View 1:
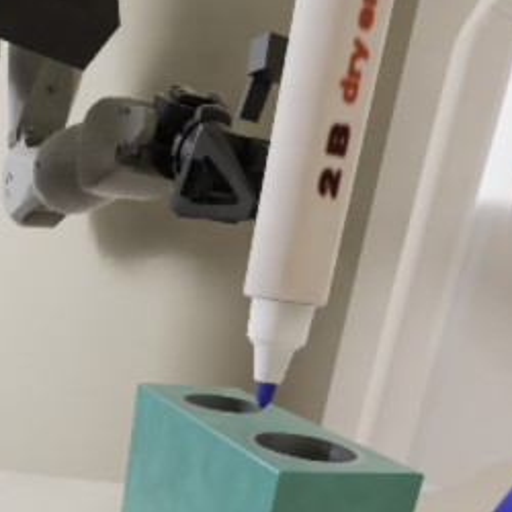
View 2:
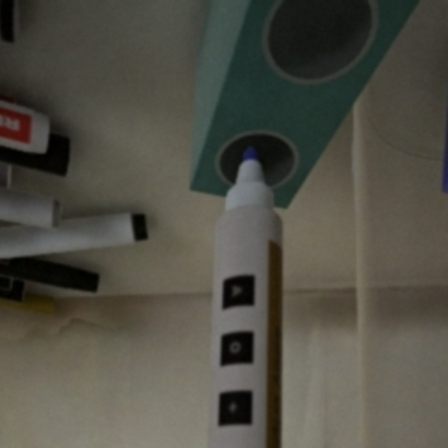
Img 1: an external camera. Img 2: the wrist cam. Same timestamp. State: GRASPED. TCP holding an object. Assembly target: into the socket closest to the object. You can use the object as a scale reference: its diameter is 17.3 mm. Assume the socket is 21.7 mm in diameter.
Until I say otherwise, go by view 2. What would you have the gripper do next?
Shift the object 2 mm right and 12 mm to the far side. Then slide it straight in.
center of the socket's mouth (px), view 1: [304, 446]
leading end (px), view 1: [262, 407]
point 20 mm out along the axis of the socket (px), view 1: [325, 352]
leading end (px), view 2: [250, 148]
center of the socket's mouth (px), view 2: [256, 163]
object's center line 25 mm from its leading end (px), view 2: [249, 232]
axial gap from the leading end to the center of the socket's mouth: 6 mm
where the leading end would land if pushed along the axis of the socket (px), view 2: [251, 130]
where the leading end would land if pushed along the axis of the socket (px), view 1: [257, 431]

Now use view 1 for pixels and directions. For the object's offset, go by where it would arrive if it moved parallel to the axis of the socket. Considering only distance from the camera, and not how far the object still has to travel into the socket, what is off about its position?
It is too far from the camera
